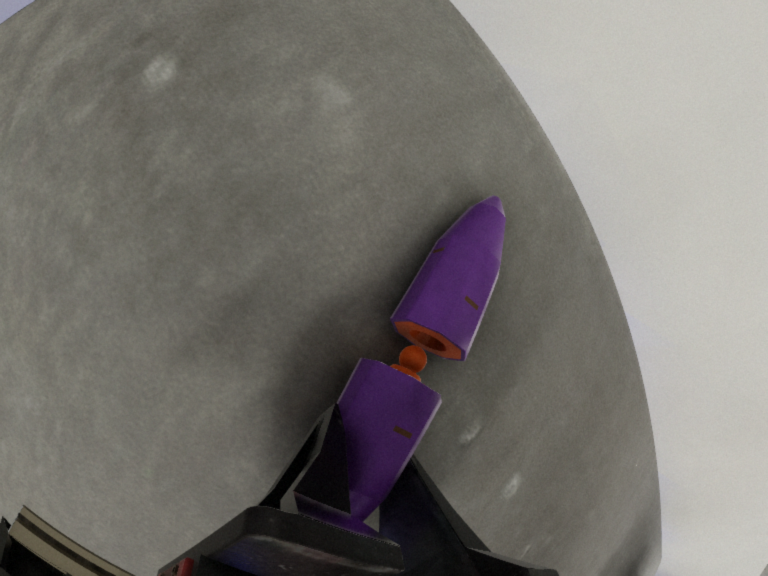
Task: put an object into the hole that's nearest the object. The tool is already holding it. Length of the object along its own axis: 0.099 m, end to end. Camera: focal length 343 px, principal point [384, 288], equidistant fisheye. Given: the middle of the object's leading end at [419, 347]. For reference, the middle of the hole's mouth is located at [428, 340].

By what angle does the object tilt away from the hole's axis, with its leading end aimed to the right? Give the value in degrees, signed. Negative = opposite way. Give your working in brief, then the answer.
Leading end at [419, 347]
50 mm back along its center line: [358, 459]
If it were straight, that would be at [357, 458]
The difference has a component of 1.8 px to the right
At about 2.66 px/mm, that's 1.8 / 2.66 = 0.7 mm
Its tail end leans asin(0.7 / 50) = 1° that way, so its leading end points to the left
Answer: -1

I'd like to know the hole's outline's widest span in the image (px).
40

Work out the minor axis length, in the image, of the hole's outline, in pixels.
10

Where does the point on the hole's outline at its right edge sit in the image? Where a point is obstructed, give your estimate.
[445, 349]

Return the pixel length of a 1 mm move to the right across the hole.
2.4

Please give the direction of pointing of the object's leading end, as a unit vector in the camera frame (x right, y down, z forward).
[0.47, -0.81, 0.36]

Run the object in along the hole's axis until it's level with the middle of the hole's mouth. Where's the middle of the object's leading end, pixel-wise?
[425, 335]
